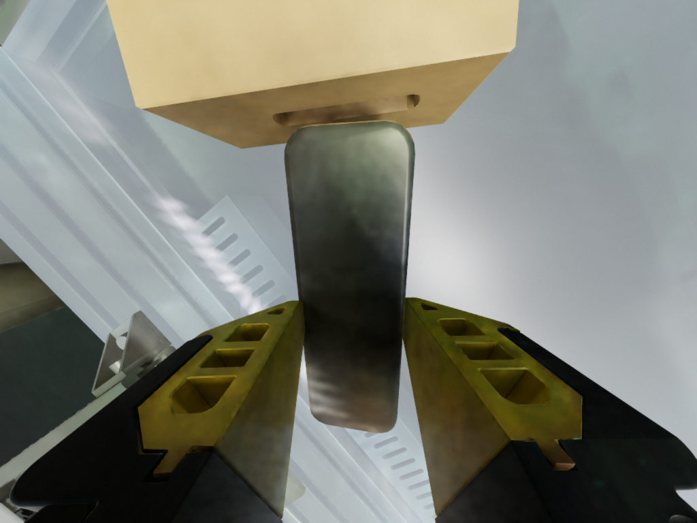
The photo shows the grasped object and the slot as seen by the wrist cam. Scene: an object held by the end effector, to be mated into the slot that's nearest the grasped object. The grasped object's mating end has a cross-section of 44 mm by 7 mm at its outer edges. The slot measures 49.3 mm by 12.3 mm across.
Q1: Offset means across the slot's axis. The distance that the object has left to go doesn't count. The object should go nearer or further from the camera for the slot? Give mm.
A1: Further, 5 mm.

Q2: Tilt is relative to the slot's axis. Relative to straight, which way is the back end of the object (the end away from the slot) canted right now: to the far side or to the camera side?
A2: Far side

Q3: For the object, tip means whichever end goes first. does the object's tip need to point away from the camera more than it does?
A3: yes

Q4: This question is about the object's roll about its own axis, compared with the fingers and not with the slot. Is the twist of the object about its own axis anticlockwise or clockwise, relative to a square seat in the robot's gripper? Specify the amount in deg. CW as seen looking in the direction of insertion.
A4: 11 degrees anticlockwise

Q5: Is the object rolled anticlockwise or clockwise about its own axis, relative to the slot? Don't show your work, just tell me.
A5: anticlockwise
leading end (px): (346, 123)
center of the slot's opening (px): (344, 111)
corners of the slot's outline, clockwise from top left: (267, 114), (423, 92), (415, 108), (281, 126)
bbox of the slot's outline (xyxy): [267, 92, 423, 126]
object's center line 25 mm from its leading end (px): (348, 203)
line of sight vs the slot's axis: 71 degrees
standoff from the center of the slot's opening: 5 mm
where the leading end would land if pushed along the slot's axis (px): (345, 105)
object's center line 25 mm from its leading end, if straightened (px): (352, 203)
